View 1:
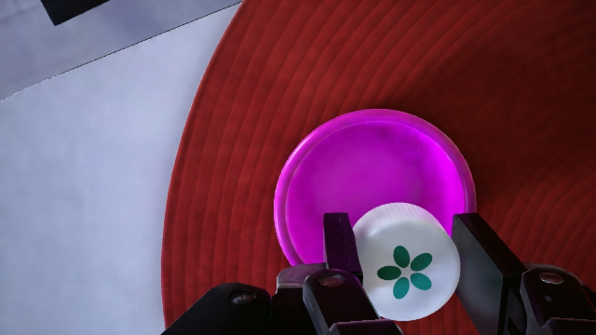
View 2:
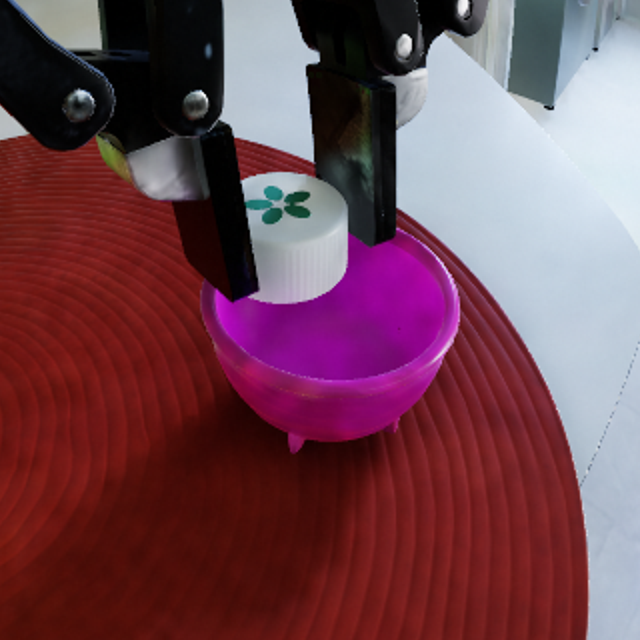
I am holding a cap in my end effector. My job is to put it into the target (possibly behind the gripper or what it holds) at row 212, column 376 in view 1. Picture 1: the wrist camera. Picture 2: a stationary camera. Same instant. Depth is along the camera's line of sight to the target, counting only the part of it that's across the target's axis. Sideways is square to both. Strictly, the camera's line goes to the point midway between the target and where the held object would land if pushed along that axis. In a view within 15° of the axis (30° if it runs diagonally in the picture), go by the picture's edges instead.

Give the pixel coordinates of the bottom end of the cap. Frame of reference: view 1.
(395, 250)
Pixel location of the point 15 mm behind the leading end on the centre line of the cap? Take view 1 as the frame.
(406, 270)
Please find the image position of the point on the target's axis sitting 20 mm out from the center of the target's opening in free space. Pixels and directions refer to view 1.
(388, 234)
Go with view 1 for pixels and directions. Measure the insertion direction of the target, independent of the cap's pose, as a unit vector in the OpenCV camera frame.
[-0.04, -0.21, 0.98]
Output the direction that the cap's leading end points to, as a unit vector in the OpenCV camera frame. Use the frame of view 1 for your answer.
[-0.02, -0.23, 0.97]
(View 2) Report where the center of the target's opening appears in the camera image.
(330, 286)
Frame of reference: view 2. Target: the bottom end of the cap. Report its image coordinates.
(282, 262)
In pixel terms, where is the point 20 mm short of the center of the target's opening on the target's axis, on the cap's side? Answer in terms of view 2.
(332, 212)
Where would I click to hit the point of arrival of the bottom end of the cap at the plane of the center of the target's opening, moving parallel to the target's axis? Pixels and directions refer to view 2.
(283, 268)
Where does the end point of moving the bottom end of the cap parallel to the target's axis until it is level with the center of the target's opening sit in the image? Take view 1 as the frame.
(394, 248)
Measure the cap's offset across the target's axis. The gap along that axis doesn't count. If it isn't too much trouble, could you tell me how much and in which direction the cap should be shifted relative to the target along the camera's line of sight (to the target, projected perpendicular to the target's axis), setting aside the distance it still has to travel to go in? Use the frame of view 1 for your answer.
12.5 mm toward the camera
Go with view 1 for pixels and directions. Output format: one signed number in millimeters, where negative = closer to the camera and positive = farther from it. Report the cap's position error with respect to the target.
12.5
